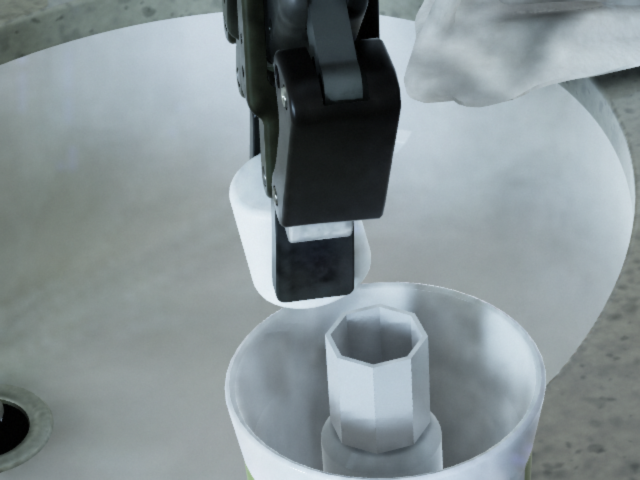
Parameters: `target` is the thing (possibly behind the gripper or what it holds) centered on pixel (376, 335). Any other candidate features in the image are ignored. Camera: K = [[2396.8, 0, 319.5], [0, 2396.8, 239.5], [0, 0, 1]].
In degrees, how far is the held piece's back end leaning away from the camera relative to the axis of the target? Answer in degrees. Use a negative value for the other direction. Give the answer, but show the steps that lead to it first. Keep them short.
If it were straight, the held piece would be seen about 53° from end-on
It's seen about 51° from end-on
Its back end leans 53 - 51 = 2° closer to the camera, so its bottom points farther from the camera
So: -2

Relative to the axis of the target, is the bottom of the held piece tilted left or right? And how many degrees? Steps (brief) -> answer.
Bottom at (313, 271)
10 mm back along its center line: (305, 244)
If it were straight, that would be at (311, 243)
The difference has a component of 5.7 px left
At about 3.57 px/mm, that's 5.7 / 3.57 = 1.6 mm
Its back end leans asin(1.6 / 10) = 9° that way, so its bottom points right
So: 9° right

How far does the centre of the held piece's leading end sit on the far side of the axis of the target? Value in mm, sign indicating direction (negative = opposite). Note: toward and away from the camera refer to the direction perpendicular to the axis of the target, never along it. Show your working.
Bottom at (313, 271), target at (376, 335)
Gap along the axis ≈ 14.6 mm
Pushed straight on, it lands at (315, 312)
Its miss has a component of 26.1 px farther from the camera
Scale that way ≈ 2.18 px/mm
Offset = 26.1 / 2.18 = 12.0 mm
So: 12.0

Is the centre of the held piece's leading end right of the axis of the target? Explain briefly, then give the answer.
Bottom at (313, 271), target at (376, 335)
Gap along the axis ≈ 14.6 mm
Pushed straight on, it lands at (315, 312)
Its miss has a component of 59.5 px left
Scale that way ≈ 3.52 px/mm
Offset = 59.5 / 3.52 = 16.9 mm
So: no

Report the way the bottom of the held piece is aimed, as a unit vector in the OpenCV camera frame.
[0.21, 0.76, 0.61]

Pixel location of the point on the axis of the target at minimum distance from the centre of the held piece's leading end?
(374, 294)
